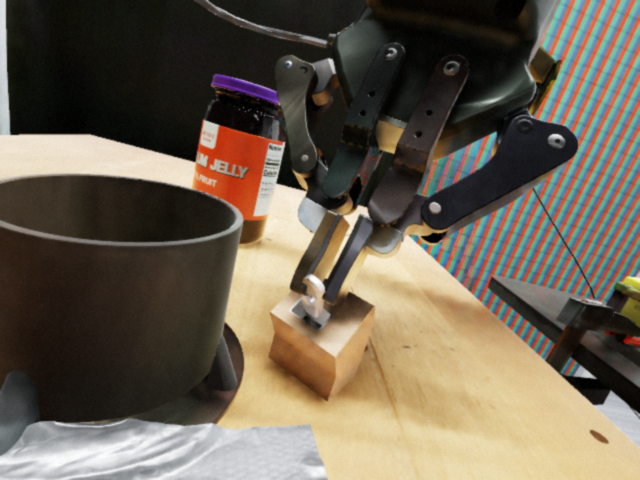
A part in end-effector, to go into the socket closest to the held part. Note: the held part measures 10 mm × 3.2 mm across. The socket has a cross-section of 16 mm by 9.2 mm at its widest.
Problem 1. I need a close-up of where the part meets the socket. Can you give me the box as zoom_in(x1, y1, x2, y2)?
zoom_in(260, 260, 360, 360)
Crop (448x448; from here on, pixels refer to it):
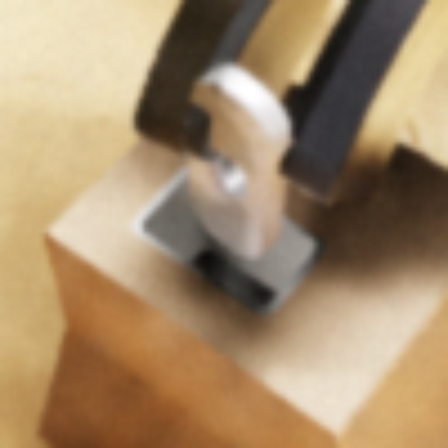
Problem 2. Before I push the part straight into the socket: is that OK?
No. Swing the part's tail end 5.5° left and 3.4° to the far side, pivoting on its leading end. Roll it 5.2° counterclockwise, as seen from its tail end. Then guide it straight in.
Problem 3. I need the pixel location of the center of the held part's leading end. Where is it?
[231, 233]
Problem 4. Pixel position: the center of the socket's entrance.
[227, 235]
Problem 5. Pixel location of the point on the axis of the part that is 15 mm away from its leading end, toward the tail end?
[238, 146]
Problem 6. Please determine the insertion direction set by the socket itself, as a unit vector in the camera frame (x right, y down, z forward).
[0.04, 0.73, 0.69]
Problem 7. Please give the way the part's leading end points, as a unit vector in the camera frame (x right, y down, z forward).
[-0.06, 0.69, 0.72]
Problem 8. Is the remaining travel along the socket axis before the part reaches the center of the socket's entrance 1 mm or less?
Yes
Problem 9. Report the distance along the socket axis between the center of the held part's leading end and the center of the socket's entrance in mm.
0.5 mm
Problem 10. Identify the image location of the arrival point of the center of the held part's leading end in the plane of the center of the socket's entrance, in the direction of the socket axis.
[232, 237]
